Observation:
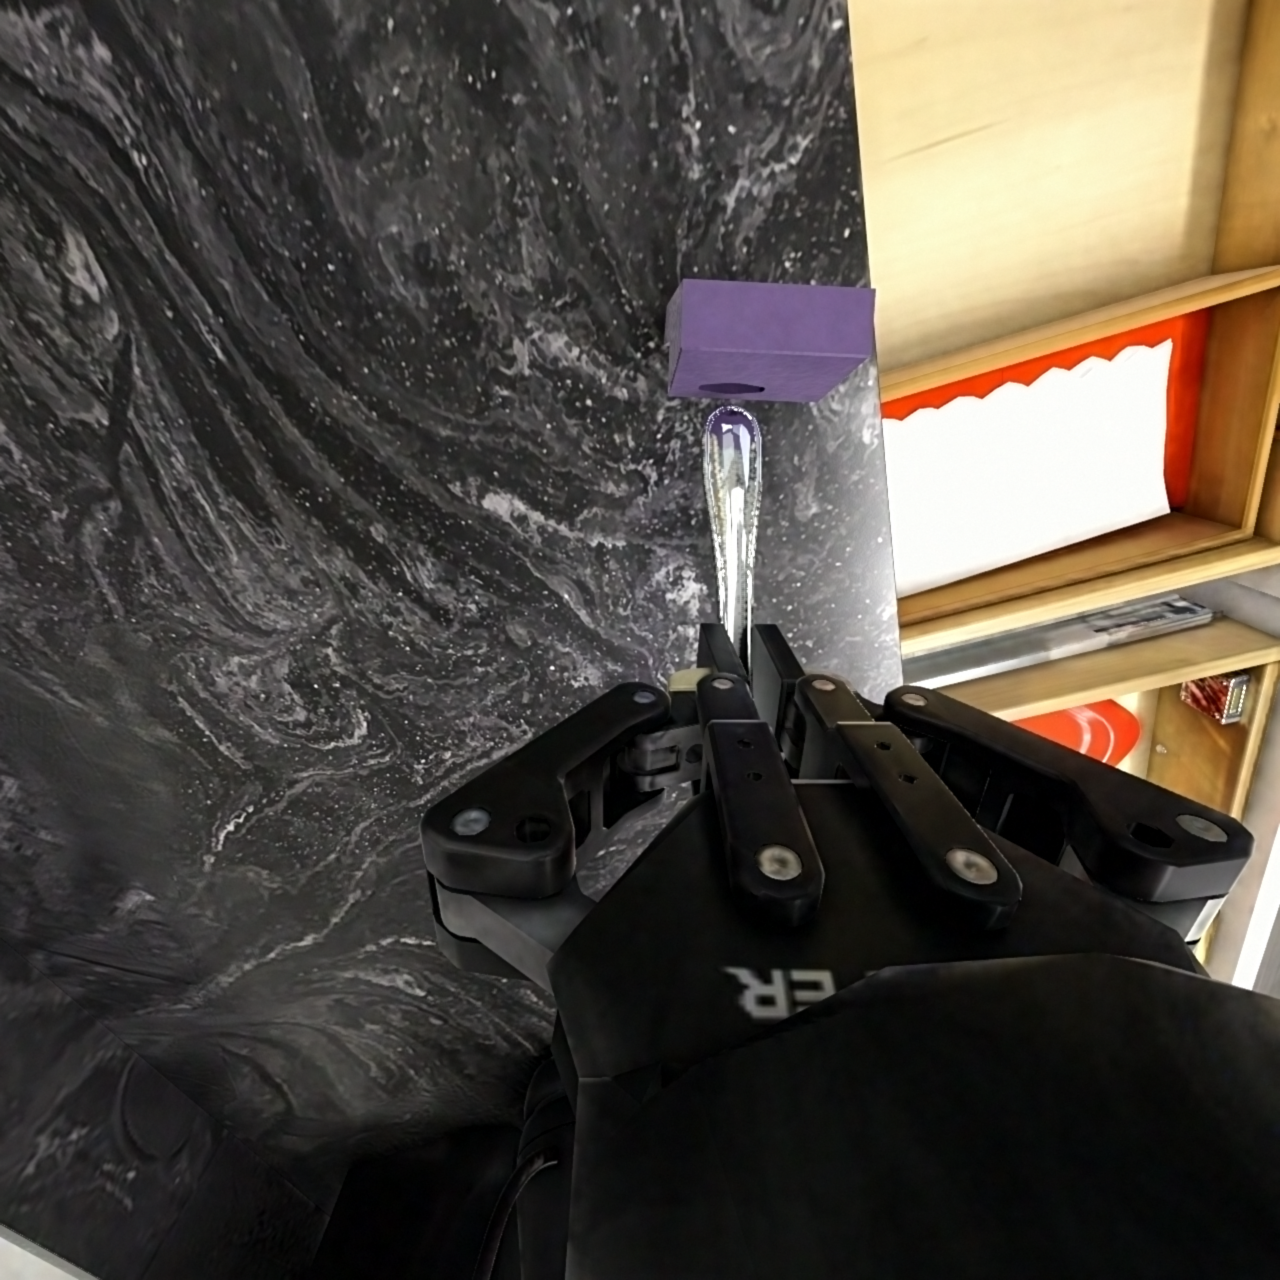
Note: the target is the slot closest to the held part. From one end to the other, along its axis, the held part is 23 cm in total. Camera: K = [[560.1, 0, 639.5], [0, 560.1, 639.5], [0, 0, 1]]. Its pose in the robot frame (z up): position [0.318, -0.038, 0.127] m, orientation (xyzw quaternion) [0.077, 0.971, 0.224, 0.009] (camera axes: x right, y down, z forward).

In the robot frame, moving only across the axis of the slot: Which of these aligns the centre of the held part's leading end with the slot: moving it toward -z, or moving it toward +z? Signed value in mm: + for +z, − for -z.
0

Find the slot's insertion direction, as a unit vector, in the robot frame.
[-0.18, -0.92, -0.34]

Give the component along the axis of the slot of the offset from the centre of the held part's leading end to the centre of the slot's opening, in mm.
6

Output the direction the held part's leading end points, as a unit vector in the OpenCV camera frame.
[0.01, -0.98, 0.21]

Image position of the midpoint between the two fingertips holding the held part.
(735, 653)

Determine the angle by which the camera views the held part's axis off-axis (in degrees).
56

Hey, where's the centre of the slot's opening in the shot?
(731, 388)

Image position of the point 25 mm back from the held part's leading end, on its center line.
(732, 474)

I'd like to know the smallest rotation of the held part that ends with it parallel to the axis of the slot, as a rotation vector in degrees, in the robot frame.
[-18, 4, -1]

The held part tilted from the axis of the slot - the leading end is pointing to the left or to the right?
Left

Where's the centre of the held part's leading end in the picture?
(730, 406)

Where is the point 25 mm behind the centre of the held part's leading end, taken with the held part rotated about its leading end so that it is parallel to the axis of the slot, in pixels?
(727, 482)

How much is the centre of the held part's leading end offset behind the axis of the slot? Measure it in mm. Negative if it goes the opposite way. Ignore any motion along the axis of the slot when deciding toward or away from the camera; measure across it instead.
0

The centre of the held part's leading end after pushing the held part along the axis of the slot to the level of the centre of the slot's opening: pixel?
(731, 388)

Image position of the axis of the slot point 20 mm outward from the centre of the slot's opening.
(729, 449)

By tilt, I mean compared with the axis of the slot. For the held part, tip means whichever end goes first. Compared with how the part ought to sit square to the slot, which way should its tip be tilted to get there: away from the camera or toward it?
Toward it

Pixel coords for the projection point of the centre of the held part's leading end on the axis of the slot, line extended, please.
(730, 406)
